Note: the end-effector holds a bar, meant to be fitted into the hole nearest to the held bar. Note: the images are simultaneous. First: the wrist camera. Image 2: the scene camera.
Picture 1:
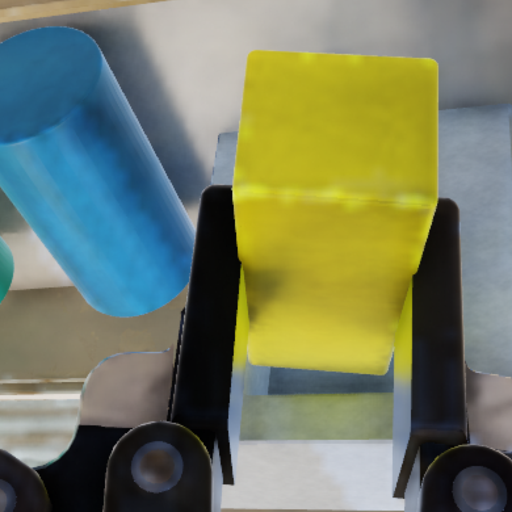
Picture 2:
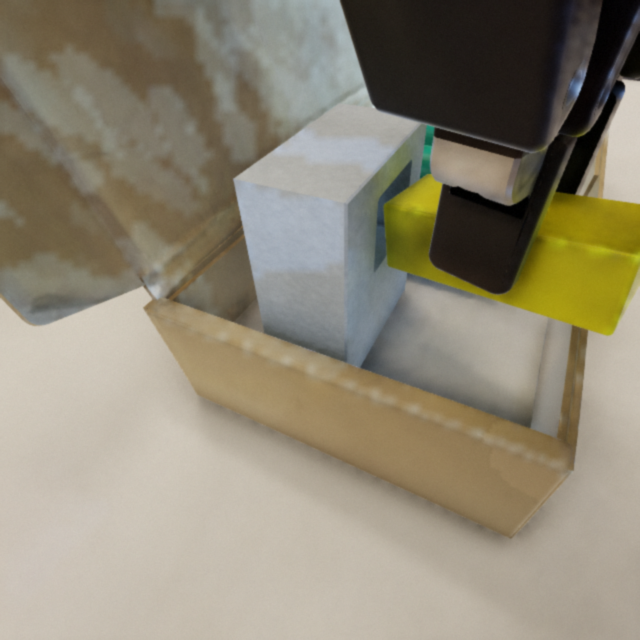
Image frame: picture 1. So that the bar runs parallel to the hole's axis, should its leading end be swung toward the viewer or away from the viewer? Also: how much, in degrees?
Toward, 13°
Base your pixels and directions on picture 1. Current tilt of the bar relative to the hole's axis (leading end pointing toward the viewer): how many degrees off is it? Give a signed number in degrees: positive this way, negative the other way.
-13
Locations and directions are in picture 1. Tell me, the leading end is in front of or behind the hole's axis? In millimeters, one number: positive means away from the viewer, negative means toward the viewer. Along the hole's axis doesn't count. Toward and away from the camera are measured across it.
0.2
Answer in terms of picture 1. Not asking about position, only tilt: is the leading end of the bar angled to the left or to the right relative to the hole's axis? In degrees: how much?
Left, 10°
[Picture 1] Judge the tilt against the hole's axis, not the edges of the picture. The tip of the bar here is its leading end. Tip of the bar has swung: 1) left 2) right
1
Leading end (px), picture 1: [320, 315]
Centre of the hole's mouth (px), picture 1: [325, 328]
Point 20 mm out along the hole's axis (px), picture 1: [300, 266]
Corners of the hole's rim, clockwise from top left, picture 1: [256, 273], [406, 264], [404, 392], [241, 395]
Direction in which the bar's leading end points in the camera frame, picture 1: [0.04, 0.44, 0.90]
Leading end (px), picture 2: [406, 220]
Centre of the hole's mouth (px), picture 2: [393, 216]
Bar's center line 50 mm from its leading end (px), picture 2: [588, 261]
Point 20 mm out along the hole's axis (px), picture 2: [457, 230]
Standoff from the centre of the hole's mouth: 4.4 mm
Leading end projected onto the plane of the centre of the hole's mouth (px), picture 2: [392, 217]
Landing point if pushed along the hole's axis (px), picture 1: [325, 327]
